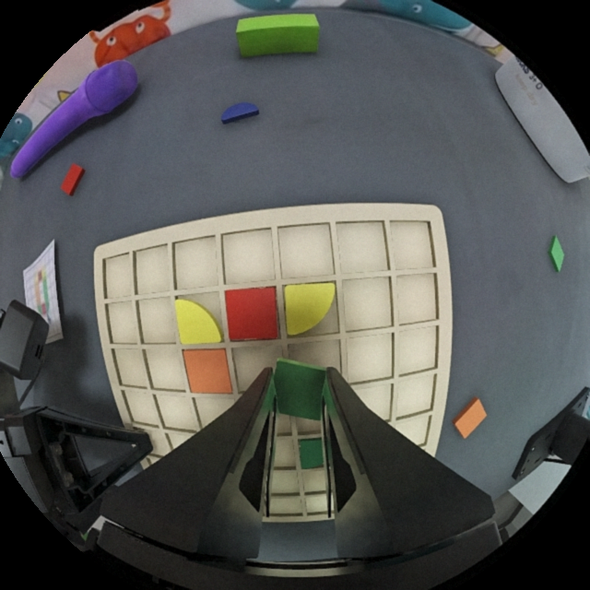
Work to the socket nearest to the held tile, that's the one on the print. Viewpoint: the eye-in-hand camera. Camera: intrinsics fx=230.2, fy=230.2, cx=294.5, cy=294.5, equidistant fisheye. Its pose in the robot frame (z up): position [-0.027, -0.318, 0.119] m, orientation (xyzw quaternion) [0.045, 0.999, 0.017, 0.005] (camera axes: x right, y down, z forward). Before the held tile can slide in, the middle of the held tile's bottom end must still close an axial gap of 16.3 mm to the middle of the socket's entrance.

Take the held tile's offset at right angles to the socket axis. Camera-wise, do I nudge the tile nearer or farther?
nearer

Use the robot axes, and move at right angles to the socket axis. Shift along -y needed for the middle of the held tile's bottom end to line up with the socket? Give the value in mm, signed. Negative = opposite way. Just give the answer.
3.9

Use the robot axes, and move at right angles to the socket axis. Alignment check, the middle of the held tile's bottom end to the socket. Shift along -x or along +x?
-x

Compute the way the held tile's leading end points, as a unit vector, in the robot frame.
[-0.01, 0.01, -1.00]

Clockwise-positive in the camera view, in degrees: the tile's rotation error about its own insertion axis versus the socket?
18°

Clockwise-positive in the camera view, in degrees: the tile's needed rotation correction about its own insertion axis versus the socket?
-18°

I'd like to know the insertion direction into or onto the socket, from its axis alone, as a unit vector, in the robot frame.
[0.00, 0.00, -1.00]

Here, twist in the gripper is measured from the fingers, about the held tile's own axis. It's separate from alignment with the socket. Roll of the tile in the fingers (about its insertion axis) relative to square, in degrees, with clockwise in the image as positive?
14°

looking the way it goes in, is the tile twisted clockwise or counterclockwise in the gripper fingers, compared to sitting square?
clockwise

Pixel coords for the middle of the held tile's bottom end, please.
[299, 388]

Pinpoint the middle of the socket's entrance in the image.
[316, 366]

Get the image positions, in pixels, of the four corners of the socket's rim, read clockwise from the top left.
[287, 344], [340, 339], [342, 386], [292, 391]

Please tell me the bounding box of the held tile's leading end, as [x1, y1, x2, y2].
[267, 356, 334, 416]

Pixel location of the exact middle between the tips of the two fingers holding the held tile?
[298, 379]

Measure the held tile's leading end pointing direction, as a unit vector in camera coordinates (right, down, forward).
[0.02, -0.02, 1.00]

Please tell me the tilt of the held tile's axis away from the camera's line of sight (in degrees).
25°

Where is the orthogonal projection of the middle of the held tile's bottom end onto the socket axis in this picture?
[318, 378]

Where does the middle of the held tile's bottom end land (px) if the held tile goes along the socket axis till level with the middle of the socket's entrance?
[299, 375]
